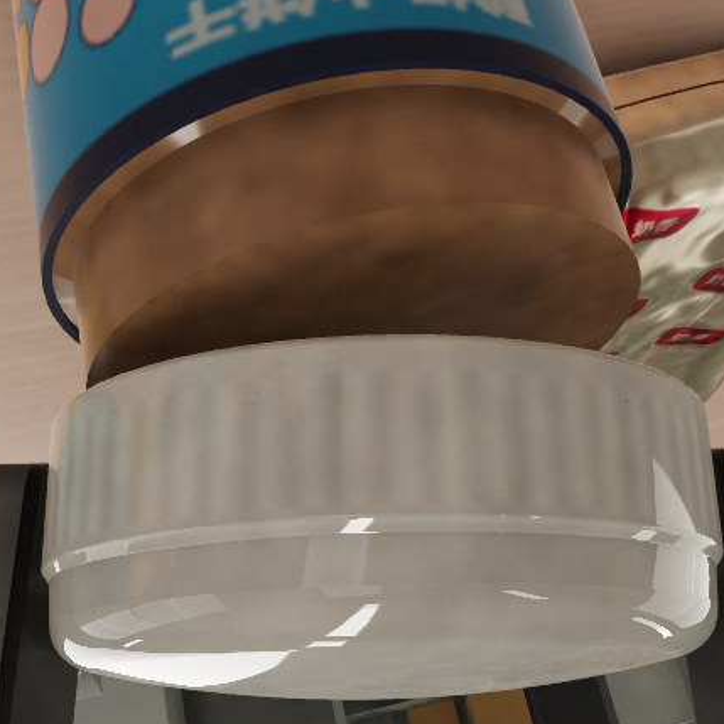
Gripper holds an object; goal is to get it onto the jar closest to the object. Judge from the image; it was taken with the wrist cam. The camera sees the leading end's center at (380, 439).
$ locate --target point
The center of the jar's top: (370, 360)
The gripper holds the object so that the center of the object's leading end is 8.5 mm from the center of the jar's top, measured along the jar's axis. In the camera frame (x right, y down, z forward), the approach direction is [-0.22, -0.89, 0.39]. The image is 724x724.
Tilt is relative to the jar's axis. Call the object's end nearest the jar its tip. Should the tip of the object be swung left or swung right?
It should be swung left.
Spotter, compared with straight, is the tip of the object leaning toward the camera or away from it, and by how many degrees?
Toward the camera, 5°
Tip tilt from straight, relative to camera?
5° toward the camera.
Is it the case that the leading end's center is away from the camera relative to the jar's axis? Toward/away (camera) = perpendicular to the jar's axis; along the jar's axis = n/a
Yes
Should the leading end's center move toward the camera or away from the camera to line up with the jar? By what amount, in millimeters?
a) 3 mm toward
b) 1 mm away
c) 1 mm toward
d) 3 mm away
a
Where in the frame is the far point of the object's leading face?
(399, 500)
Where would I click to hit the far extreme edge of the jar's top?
(390, 448)
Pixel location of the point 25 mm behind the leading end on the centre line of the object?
(386, 672)
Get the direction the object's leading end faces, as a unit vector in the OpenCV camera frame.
[-0.03, -0.95, 0.31]
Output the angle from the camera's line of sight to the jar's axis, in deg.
66°
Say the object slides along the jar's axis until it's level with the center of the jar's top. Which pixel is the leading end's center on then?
(363, 371)
